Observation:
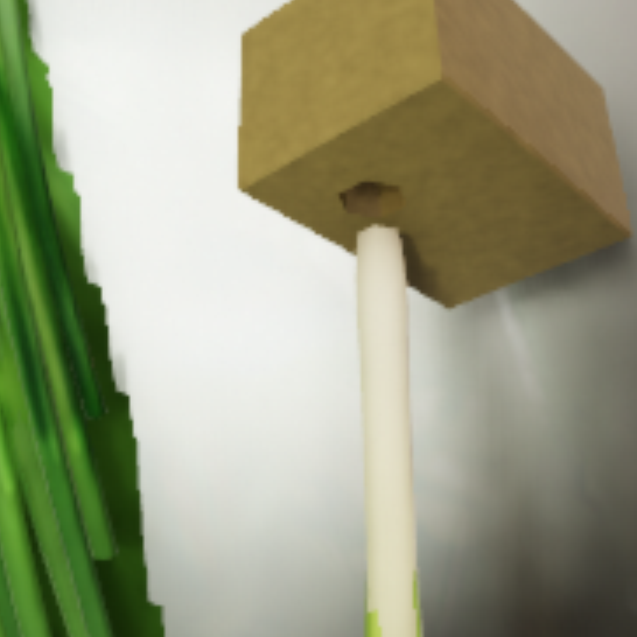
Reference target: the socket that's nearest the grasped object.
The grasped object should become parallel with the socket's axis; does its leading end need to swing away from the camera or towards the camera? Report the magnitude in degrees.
towards, 1°
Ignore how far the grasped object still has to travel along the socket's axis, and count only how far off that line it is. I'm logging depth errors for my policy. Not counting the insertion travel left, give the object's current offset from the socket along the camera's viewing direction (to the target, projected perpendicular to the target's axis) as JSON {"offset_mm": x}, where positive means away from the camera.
{"offset_mm": 5.5}
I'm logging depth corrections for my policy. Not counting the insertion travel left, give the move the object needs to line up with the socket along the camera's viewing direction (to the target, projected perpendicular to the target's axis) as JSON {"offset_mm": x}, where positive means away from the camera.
{"offset_mm": -5.5}
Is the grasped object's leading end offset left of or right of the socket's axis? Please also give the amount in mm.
right, 0.6 mm
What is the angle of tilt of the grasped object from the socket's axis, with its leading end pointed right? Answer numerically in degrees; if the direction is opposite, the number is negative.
1
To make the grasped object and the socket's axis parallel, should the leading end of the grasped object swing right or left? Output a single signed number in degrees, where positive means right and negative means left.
-1
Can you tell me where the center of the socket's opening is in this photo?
[373, 200]
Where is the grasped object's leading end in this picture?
[379, 229]
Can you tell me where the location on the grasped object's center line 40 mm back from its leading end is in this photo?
[390, 521]
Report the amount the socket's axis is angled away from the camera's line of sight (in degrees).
56°
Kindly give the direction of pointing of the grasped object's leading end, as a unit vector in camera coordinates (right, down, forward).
[-0.02, -0.93, 0.38]
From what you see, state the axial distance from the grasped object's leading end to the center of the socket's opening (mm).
1.0 mm
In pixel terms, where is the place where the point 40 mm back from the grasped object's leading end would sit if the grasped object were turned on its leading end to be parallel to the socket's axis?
[394, 522]
